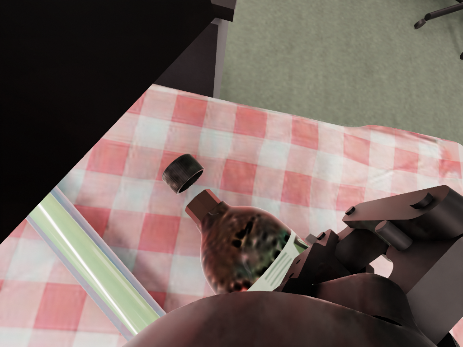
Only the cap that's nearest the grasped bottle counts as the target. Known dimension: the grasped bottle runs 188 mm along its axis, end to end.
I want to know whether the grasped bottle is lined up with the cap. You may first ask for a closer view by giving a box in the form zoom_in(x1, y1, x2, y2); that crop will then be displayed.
zoom_in(150, 150, 290, 290)
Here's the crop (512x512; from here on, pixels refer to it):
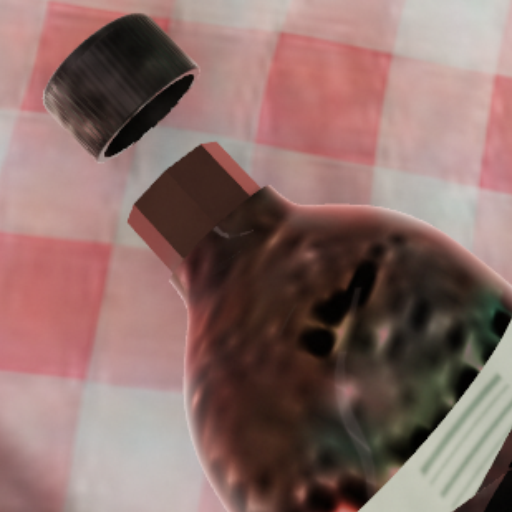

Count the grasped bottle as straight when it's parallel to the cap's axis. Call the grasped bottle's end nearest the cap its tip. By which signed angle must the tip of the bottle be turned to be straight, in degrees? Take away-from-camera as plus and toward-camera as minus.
-6°

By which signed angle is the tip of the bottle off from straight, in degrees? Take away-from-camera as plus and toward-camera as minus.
+6°

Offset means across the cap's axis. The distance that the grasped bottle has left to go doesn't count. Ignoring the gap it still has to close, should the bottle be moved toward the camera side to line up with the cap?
No

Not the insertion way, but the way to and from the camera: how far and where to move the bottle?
4.4 mm farther from the camera

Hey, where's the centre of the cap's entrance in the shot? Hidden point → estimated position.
(150, 115)

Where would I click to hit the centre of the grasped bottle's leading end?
(172, 180)

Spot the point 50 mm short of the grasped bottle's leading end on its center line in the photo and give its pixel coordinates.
(351, 371)

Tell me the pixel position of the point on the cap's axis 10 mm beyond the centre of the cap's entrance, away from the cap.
(183, 150)

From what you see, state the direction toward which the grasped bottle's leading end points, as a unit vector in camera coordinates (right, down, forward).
[-0.70, -0.69, 0.18]

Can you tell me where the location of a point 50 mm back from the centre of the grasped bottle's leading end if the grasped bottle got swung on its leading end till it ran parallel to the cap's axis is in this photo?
(349, 365)

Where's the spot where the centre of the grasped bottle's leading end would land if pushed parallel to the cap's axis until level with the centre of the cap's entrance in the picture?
(126, 132)
